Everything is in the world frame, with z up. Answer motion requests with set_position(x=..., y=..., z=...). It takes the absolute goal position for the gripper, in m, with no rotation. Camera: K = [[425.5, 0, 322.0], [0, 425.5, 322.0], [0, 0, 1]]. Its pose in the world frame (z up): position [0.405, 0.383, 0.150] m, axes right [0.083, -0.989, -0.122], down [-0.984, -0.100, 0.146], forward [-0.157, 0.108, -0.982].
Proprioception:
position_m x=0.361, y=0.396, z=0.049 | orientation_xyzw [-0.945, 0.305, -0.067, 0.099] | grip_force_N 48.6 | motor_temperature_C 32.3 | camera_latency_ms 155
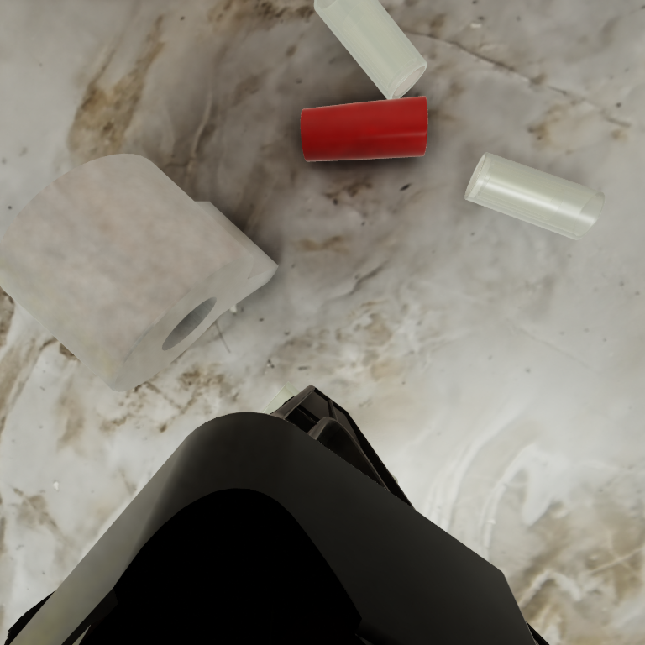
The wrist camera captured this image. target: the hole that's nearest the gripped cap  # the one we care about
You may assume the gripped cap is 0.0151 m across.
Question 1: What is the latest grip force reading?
48.6 N
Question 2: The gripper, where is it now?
x=0.361, y=0.396, z=0.049
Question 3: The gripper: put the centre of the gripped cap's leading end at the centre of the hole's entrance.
set_position(x=0.379, y=0.417, z=0.049)
